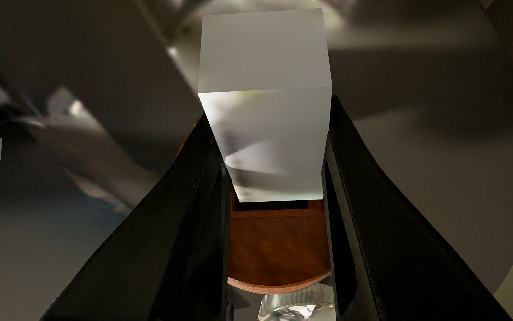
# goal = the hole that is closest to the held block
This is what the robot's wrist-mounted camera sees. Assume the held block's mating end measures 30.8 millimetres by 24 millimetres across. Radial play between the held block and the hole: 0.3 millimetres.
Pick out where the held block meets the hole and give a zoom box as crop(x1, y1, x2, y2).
crop(140, 0, 420, 280)
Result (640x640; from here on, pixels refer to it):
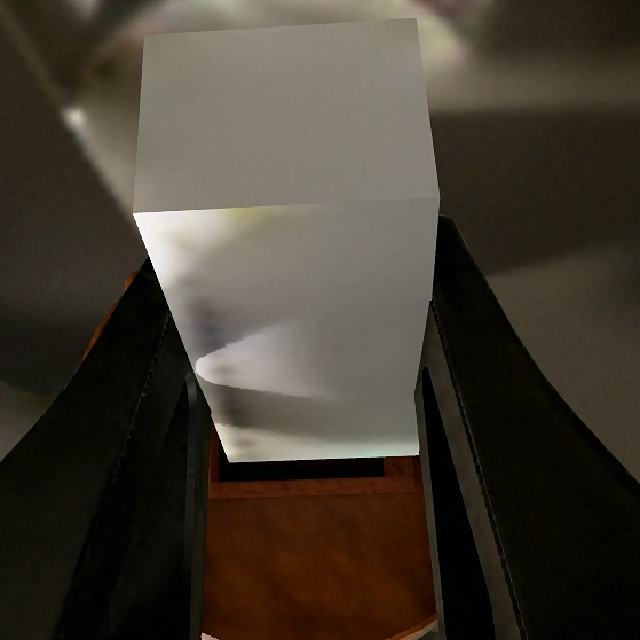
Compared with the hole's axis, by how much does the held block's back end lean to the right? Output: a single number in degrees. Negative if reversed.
-1
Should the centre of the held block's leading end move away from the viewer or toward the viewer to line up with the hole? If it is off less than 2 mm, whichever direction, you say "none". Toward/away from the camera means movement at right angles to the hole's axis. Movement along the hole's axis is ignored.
none
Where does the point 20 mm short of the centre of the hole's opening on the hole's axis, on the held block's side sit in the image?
(297, 367)
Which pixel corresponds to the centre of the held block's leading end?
(319, 391)
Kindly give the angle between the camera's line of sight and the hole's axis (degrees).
21°
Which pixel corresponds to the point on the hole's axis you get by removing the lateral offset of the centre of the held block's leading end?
(298, 389)
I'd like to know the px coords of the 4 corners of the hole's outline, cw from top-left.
(211, 352), (382, 346), (392, 476), (210, 482)
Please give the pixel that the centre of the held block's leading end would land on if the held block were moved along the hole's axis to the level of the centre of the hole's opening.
(319, 413)
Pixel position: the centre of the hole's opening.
(298, 412)
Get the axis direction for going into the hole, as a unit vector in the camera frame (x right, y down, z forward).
[0.05, 0.40, 0.91]
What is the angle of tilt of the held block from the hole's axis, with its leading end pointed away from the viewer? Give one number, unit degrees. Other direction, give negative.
-3
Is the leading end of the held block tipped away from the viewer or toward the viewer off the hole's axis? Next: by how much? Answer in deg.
Toward, 3°
